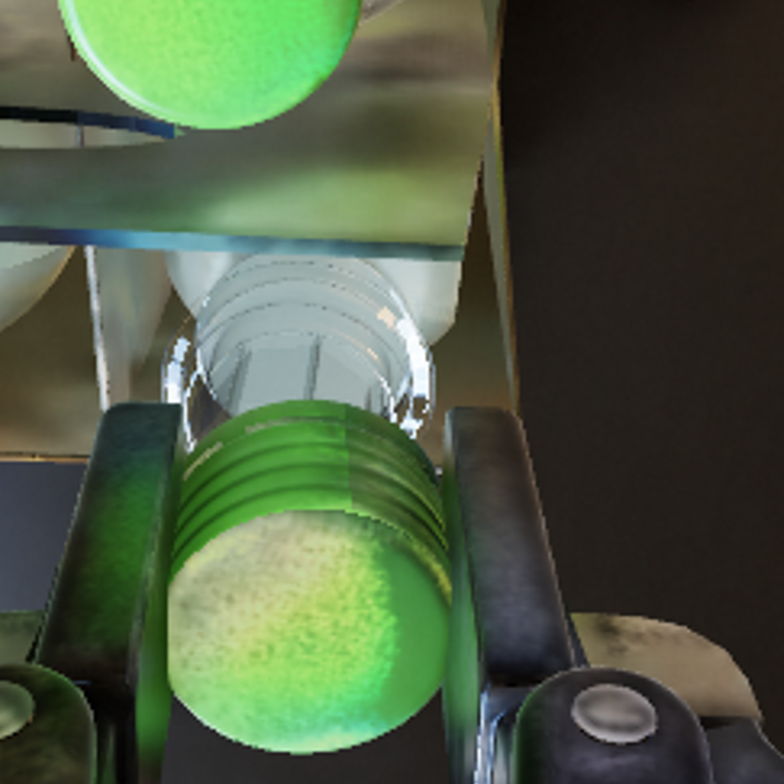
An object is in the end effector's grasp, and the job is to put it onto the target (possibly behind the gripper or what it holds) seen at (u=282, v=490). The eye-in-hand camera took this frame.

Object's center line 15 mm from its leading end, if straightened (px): [292, 617]
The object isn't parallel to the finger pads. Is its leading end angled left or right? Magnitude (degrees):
Left, 2°
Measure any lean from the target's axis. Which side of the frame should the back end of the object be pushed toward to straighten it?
Left
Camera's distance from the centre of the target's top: 14.6 cm
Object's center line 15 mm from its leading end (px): [309, 620]
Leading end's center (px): [306, 517]
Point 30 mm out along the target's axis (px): [247, 699]
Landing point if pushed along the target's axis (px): [310, 489]
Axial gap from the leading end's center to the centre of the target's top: 4.9 mm
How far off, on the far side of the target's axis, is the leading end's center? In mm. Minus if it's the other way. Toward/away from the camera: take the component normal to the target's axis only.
-0.6
